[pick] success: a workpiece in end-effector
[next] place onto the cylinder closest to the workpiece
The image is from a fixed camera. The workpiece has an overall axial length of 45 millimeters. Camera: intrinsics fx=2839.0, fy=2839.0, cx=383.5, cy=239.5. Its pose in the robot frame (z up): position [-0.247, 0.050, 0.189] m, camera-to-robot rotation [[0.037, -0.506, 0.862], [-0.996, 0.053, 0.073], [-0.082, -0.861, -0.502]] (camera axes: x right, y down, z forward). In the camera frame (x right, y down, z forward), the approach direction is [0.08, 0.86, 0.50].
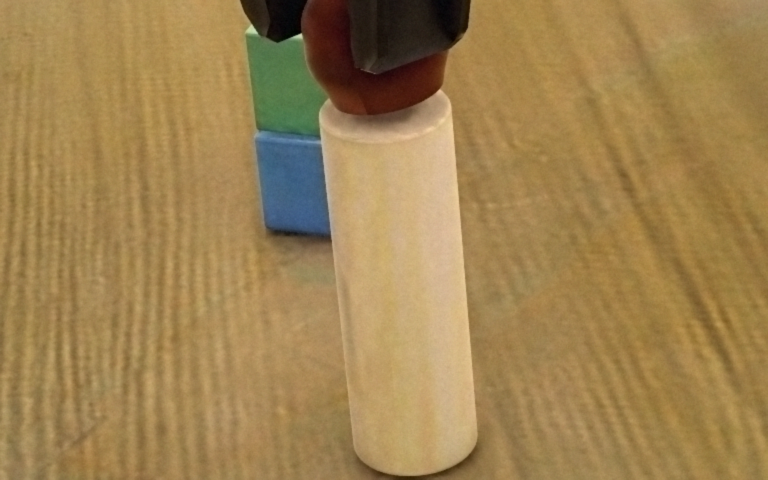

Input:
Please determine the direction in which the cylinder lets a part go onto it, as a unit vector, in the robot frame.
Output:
[0.00, 0.00, -1.00]

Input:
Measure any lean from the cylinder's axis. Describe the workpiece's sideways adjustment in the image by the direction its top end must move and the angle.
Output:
Right, 7.0°

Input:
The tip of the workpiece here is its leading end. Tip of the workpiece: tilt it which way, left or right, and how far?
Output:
7.0° to the left

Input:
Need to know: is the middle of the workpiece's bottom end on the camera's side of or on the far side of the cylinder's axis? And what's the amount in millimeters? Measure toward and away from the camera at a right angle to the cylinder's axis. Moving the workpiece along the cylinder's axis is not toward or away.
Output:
1.3 mm to the far side

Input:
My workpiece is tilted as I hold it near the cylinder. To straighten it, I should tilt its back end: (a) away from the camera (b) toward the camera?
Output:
b

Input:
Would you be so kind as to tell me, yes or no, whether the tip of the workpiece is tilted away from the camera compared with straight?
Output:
No

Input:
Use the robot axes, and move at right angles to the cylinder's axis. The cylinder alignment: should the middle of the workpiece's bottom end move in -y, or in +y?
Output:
+y

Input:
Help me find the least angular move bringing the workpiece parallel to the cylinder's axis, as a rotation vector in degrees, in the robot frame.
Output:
[7, -4, 0]

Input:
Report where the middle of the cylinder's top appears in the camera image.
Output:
[384, 107]

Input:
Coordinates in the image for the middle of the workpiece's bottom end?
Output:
[388, 89]

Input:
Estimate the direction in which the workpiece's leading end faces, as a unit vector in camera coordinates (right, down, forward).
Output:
[0.21, 0.88, 0.43]

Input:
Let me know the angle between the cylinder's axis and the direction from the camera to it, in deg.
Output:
62.6

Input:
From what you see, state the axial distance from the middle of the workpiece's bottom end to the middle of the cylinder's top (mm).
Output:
3.5
